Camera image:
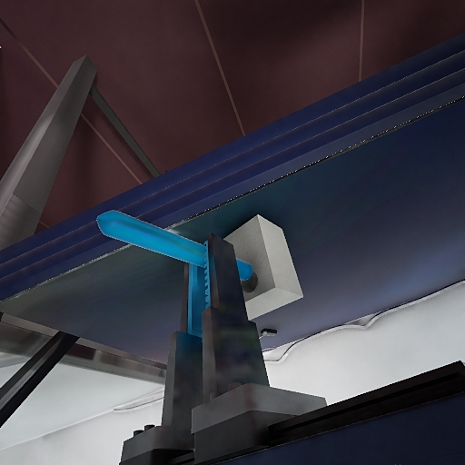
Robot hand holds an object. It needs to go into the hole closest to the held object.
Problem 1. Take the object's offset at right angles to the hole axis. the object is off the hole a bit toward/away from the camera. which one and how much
away, 4.2 mm
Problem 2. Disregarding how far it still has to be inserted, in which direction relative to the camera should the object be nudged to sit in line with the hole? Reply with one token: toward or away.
toward
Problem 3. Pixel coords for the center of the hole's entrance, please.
x=249, y=281
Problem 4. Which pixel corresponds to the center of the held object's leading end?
x=245, y=271
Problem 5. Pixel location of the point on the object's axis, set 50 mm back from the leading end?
x=184, y=249
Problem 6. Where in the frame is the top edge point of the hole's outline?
x=252, y=271
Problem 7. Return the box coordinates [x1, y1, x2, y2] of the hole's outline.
[241, 271, 257, 293]
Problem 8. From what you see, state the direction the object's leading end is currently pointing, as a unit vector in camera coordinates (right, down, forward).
[0.70, 0.34, 0.63]
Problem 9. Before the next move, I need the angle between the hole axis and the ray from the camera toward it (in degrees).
44°
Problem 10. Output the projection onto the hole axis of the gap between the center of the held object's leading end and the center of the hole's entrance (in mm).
1.6 mm
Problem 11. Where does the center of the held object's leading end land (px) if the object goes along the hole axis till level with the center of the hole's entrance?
x=247, y=272
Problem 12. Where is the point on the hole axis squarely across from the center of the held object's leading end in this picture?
x=247, y=281
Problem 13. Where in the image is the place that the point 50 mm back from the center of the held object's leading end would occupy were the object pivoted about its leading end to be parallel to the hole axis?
x=184, y=249
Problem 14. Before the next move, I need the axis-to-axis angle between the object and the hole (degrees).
0°
